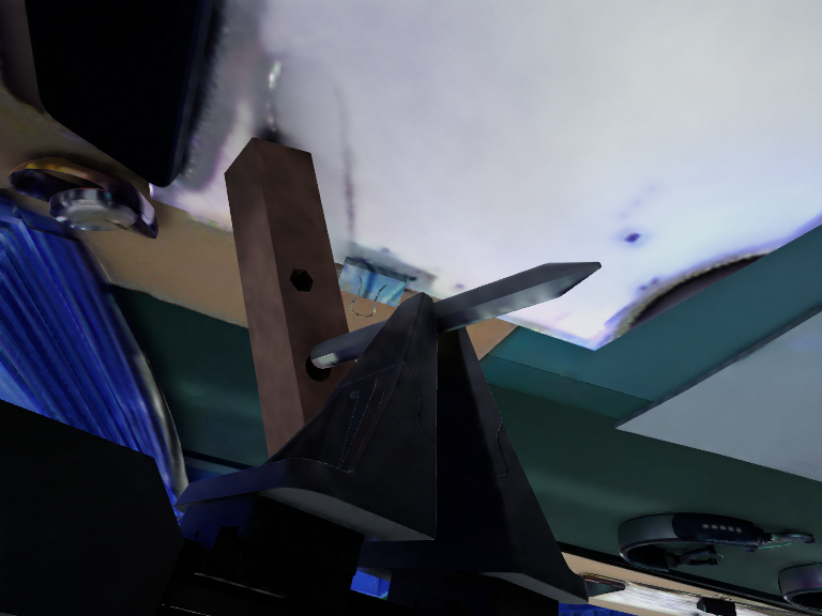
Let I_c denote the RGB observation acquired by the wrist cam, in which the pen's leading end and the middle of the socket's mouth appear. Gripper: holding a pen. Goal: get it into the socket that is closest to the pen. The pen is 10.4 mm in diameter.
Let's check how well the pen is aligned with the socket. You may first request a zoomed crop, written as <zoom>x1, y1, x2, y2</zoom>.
<zoom>290, 320, 400, 430</zoom>
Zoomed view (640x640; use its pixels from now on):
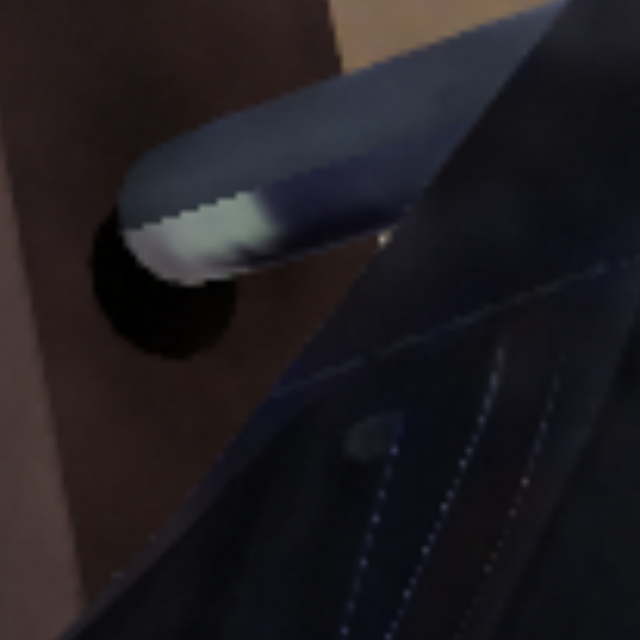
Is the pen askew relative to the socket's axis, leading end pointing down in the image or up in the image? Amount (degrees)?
6° up
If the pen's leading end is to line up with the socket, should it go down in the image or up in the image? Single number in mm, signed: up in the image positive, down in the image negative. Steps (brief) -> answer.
Leading end at (173, 216), socket at (165, 276)
Gap along the axis ≈ 0.7 mm
Pushed straight in, it lands at (168, 219)
Its miss has a component of 49.2 px up in the image
Scale that way ≈ 14.86 px/mm
Offset = 49.2 / 14.86 = 3.3 mm
=> -3.3
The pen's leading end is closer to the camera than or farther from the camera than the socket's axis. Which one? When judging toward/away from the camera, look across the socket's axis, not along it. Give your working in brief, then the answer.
Leading end at (173, 216), socket at (165, 276)
Gap along the axis ≈ 0.7 mm
Pushed straight in, it lands at (168, 219)
Its miss has a component of 29.4 px farther from the camera
Scale that way ≈ 12.22 px/mm
Offset = 29.4 / 12.22 = 2.4 mm
=> Farther
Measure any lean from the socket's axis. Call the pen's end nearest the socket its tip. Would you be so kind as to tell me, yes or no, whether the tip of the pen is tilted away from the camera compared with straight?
Yes
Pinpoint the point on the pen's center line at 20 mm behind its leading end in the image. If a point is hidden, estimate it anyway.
(333, 163)
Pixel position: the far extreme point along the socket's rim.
(226, 243)
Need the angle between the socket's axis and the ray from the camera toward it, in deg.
36
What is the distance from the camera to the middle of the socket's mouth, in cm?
20.4 cm
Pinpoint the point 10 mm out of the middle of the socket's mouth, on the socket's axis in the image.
(247, 233)
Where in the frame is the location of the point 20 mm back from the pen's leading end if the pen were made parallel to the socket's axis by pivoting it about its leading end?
(343, 123)
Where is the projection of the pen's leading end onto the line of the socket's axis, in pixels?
(170, 273)
